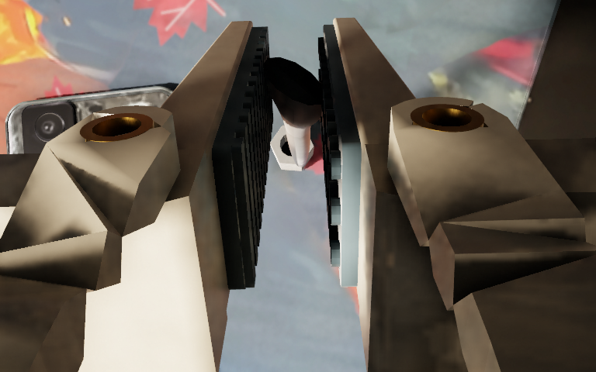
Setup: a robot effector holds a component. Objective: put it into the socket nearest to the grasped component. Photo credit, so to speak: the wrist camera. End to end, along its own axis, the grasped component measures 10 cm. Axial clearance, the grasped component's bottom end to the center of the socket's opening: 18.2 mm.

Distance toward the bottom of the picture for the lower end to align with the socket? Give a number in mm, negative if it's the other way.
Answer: -9.3
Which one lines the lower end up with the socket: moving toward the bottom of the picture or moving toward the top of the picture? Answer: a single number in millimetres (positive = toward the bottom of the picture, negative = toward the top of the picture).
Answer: -9.3
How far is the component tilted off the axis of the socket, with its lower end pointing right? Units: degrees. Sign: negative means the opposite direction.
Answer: 0
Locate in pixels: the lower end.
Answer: (300, 162)
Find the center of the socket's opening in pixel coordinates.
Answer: (291, 144)
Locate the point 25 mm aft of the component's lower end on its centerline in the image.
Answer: (299, 151)
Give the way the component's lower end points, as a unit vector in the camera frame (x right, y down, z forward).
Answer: [0.02, 0.09, 1.00]
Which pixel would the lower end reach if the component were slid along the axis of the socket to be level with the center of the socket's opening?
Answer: (300, 168)
